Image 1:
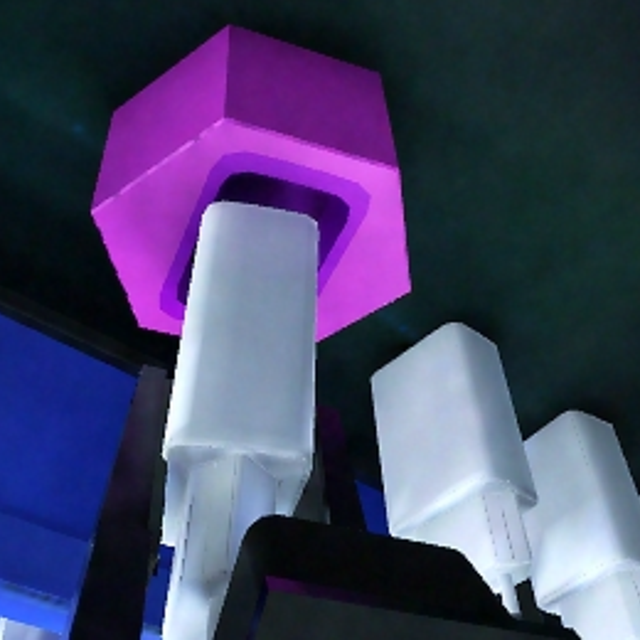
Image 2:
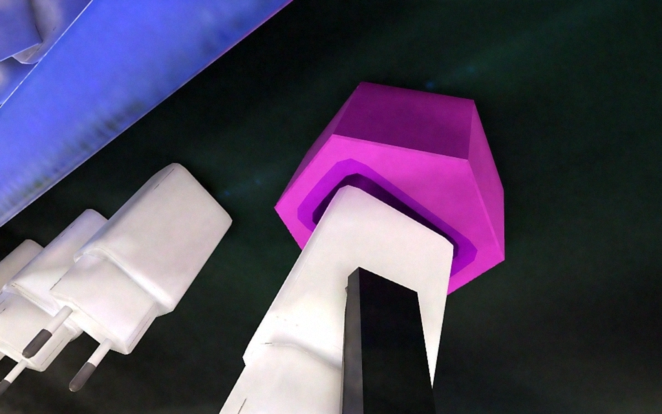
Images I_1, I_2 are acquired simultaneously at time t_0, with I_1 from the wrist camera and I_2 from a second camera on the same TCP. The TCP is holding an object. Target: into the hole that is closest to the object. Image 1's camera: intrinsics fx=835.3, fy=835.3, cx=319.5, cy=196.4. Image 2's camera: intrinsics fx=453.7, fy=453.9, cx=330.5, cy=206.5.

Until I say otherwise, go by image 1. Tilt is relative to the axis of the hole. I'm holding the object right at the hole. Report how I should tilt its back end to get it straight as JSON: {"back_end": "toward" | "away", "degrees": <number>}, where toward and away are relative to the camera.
{"back_end": "toward", "degrees": 3}
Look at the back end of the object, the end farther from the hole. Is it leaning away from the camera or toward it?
Away
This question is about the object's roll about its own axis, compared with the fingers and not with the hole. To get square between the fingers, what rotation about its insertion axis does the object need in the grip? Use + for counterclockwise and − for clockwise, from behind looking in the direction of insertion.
-8°
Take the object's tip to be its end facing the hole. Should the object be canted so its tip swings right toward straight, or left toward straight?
Left
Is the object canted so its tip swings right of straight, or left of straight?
Right
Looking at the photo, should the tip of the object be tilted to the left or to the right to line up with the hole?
To the left.
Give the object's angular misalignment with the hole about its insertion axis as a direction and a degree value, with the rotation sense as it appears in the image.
anticlockwise 10 deg
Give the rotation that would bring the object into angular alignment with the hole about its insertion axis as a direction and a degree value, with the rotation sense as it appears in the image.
clockwise 10 deg
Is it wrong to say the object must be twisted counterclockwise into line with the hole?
Yes
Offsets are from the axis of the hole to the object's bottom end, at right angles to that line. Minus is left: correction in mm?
2.0 mm
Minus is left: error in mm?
-2.0 mm
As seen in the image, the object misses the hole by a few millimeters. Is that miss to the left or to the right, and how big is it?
To the left, 2.0 mm
